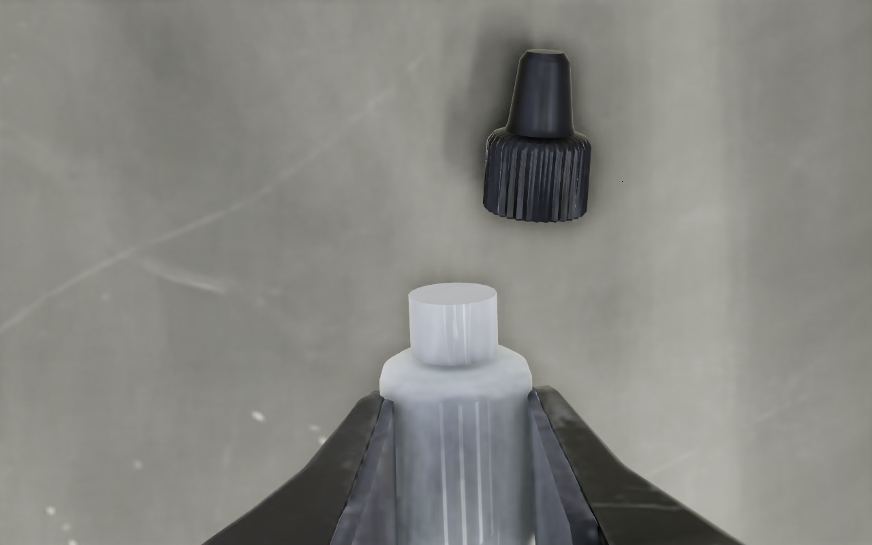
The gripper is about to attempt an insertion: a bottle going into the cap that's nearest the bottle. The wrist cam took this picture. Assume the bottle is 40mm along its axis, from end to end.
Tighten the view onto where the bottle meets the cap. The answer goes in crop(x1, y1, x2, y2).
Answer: crop(210, 5, 750, 545)
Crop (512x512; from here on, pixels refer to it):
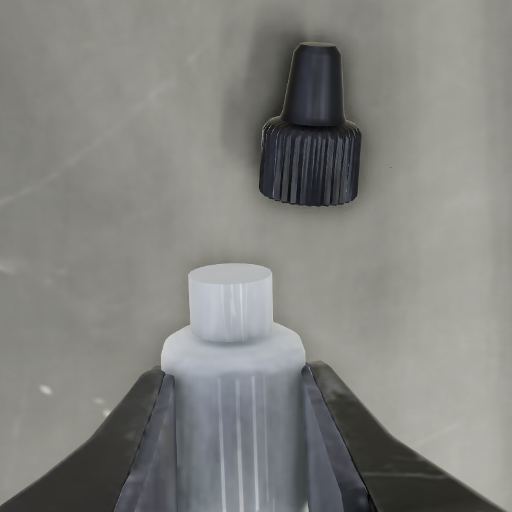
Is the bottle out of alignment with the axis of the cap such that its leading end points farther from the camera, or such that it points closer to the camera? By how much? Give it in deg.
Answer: 5° farther
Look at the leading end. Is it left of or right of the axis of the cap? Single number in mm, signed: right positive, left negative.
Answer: -10.9
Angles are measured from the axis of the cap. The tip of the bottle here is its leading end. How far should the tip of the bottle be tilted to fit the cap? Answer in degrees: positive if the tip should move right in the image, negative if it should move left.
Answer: +5°
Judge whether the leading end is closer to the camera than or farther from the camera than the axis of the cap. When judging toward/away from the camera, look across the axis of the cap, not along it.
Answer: Closer
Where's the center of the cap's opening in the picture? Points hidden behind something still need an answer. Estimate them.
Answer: (307, 194)
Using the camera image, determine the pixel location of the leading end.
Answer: (230, 273)
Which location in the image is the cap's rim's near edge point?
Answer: (308, 205)
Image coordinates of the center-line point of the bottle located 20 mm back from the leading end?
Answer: (234, 405)
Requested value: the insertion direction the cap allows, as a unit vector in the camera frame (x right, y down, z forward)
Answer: [0.04, -0.95, -0.32]
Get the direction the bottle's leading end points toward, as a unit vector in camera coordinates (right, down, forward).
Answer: [-0.04, -0.97, -0.23]
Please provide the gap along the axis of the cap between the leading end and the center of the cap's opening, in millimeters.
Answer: 6.1
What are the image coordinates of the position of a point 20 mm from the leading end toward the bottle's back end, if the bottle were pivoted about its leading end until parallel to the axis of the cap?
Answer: (223, 400)
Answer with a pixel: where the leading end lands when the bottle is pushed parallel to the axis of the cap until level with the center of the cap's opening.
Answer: (232, 232)
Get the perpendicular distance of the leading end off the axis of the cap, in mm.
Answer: 25.1
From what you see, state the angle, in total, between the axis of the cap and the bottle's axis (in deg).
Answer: 7
